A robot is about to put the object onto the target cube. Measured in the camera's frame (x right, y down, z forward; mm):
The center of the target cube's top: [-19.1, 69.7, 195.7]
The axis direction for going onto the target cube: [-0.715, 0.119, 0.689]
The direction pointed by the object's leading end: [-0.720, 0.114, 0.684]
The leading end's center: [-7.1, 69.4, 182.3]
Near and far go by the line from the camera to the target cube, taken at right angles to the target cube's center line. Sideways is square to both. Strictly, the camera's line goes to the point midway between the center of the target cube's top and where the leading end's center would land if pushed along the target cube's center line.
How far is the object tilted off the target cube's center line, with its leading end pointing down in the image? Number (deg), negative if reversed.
0
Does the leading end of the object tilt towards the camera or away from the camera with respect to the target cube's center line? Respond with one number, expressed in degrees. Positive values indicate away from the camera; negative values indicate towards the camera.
-1
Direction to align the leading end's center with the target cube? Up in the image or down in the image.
up
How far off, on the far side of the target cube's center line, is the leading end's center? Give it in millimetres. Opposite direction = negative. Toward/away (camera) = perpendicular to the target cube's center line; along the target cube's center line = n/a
-0.5
